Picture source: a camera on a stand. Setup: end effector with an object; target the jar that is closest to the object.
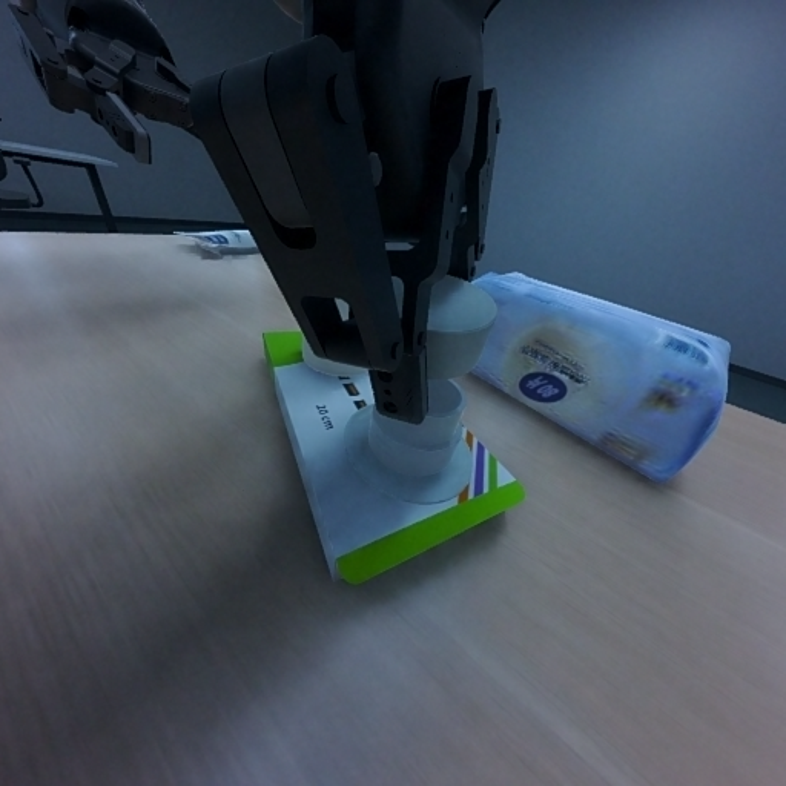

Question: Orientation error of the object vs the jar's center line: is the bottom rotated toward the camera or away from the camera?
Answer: away
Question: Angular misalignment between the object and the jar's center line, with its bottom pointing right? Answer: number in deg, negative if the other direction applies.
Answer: 1.4
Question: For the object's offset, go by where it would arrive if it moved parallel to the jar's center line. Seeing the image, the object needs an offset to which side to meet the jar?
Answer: The right
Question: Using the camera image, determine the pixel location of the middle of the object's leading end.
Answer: (424, 342)
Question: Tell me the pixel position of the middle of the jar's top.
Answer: (425, 389)
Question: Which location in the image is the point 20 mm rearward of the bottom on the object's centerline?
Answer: (433, 303)
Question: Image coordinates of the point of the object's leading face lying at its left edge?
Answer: (371, 330)
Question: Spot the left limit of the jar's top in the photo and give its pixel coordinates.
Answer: (385, 378)
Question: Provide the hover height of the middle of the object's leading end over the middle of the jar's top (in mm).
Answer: 25 mm
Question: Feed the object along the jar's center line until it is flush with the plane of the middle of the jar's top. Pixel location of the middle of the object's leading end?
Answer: (414, 384)
